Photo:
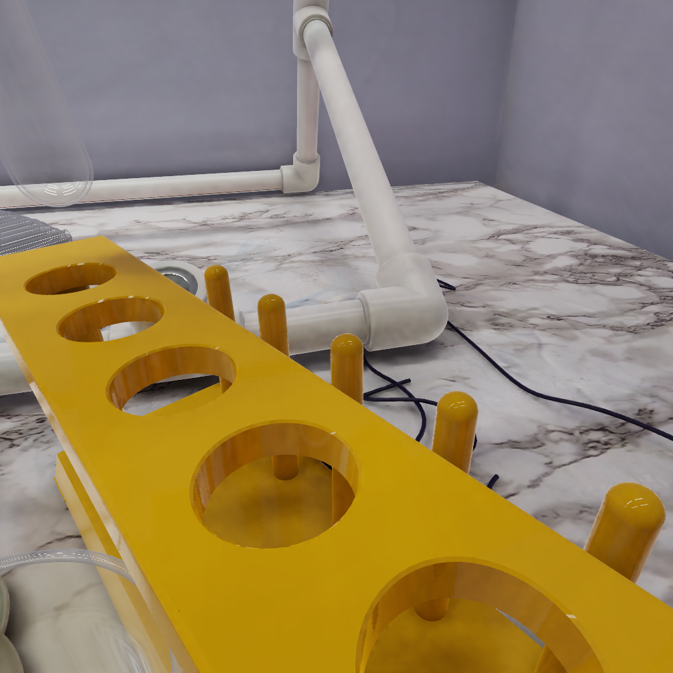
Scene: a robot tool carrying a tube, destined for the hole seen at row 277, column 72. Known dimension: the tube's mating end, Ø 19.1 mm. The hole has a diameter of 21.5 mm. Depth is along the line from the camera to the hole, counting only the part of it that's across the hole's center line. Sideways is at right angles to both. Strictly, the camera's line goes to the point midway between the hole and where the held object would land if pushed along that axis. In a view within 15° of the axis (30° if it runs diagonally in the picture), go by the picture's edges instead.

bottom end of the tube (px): (68, 204)
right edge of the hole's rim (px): (115, 269)
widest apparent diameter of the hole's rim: 92 px
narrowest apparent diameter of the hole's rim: 27 px
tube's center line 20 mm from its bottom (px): (32, 127)
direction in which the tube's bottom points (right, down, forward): [0.11, 0.80, 0.59]
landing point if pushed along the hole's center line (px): (85, 261)
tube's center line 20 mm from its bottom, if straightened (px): (45, 125)
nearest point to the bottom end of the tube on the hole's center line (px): (52, 216)
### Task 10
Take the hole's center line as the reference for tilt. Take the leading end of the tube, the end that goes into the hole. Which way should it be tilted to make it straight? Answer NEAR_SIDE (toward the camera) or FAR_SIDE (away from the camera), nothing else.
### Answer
NEAR_SIDE
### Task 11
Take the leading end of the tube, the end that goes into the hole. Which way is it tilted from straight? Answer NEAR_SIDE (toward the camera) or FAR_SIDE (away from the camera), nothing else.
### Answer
FAR_SIDE
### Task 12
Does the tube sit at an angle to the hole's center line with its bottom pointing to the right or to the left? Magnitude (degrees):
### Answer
8.5 degrees right
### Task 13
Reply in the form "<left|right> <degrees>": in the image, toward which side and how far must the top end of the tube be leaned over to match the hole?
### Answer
right 8.5
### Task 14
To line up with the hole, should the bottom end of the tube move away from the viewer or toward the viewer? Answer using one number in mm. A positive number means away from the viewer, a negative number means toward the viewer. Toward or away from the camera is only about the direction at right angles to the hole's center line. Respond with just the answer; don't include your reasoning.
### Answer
-12
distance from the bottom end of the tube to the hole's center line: 13 mm
